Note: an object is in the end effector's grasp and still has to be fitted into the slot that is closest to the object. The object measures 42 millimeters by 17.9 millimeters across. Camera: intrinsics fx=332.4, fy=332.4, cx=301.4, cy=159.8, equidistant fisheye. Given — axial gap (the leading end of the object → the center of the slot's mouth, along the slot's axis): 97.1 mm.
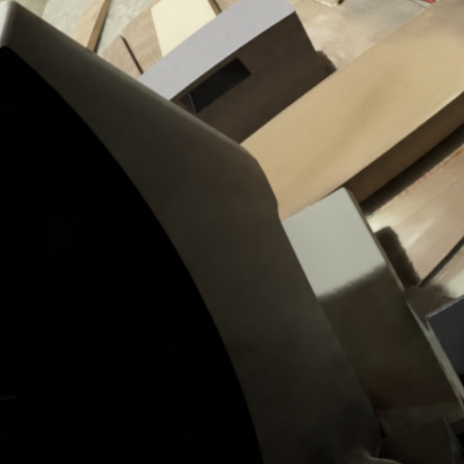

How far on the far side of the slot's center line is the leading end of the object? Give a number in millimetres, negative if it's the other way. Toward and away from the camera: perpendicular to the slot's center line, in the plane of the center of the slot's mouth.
-9
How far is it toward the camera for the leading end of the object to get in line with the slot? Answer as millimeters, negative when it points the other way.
-9
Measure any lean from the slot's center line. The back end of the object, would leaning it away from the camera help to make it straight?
No
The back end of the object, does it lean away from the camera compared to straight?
Yes
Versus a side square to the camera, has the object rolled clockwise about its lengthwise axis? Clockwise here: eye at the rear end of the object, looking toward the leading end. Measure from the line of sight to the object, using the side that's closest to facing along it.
No
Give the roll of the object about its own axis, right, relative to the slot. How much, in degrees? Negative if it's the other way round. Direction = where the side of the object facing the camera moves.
-1
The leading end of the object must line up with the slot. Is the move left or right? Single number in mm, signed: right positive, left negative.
-11
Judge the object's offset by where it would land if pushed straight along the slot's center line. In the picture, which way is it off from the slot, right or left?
right
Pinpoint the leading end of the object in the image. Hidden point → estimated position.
(303, 213)
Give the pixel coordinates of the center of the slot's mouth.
(215, 86)
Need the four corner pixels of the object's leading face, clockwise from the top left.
(252, 237), (344, 186), (350, 190), (268, 235)
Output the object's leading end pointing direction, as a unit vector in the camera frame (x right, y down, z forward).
[-0.46, -0.84, 0.28]
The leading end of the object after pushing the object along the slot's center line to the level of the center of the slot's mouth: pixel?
(227, 67)
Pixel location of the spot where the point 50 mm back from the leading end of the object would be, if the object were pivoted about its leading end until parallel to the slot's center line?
(362, 322)
